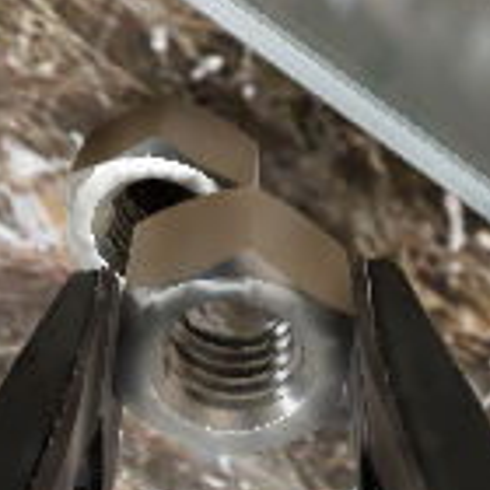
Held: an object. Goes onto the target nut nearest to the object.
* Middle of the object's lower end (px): [233, 277]
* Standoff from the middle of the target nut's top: 8.1 mm
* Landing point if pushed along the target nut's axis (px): [240, 230]
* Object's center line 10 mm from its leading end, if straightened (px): [222, 347]
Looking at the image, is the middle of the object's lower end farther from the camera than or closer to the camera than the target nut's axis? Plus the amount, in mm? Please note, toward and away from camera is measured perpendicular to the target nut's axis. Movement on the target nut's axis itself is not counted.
3.6 mm closer
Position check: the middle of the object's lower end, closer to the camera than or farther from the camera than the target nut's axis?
Closer
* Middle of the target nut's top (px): [157, 234]
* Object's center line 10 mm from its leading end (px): [231, 348]
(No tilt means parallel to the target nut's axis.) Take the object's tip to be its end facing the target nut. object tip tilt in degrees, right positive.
-6
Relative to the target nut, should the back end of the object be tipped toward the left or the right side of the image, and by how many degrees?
Toward the left side, 6 degrees
